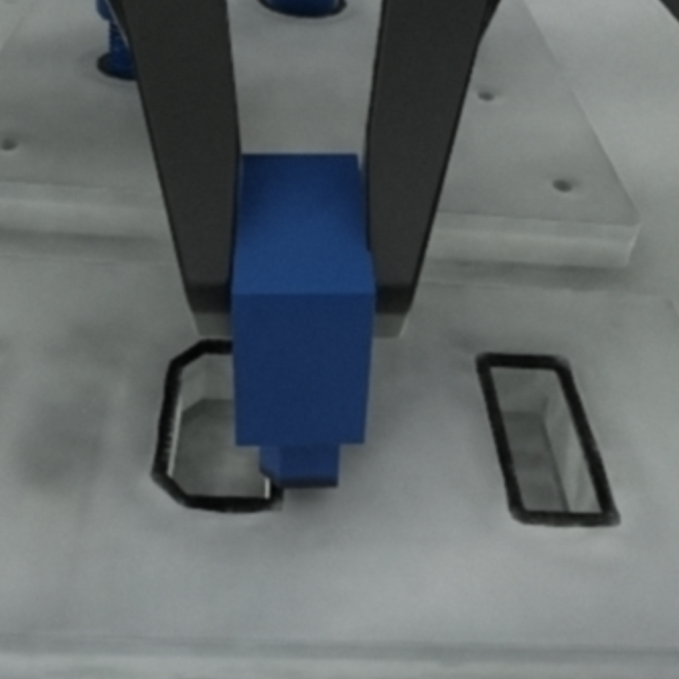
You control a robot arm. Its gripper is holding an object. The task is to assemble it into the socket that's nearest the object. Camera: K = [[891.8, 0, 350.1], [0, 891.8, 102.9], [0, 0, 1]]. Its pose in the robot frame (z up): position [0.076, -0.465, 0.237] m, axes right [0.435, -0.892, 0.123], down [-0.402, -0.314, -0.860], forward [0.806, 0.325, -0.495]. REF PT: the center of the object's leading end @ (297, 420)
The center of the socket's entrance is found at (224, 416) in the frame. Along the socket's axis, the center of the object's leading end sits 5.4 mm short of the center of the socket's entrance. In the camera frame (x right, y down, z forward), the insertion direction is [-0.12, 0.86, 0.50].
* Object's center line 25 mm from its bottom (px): (301, 230)
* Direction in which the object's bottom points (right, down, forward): [-0.04, 0.87, 0.49]
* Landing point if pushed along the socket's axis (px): (292, 454)
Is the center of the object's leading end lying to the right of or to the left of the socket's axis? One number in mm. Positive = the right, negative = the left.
+8.0
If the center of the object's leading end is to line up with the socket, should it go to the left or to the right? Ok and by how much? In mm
Left, 8.0 mm
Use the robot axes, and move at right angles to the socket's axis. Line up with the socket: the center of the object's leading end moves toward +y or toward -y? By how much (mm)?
+y, 9.0 mm
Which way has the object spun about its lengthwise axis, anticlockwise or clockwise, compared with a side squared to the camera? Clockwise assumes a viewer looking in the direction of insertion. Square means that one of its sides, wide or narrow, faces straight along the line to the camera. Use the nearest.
Anticlockwise
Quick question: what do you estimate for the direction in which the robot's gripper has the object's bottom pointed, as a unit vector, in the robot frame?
[0.02, -0.08, -1.00]
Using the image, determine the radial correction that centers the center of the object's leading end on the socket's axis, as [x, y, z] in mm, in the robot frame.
[0.3, 9.0, 0.0]
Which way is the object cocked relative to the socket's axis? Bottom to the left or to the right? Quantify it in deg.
Right, 4.5 deg
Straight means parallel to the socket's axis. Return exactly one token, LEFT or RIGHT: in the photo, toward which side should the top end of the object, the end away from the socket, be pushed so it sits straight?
RIGHT
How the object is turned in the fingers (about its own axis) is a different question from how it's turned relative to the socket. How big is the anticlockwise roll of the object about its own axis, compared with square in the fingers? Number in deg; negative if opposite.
+1.3
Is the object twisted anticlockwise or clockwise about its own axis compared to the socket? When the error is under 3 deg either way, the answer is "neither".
neither
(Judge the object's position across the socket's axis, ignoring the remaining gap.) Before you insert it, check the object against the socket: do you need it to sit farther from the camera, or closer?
Farther
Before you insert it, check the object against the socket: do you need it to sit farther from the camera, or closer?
Farther
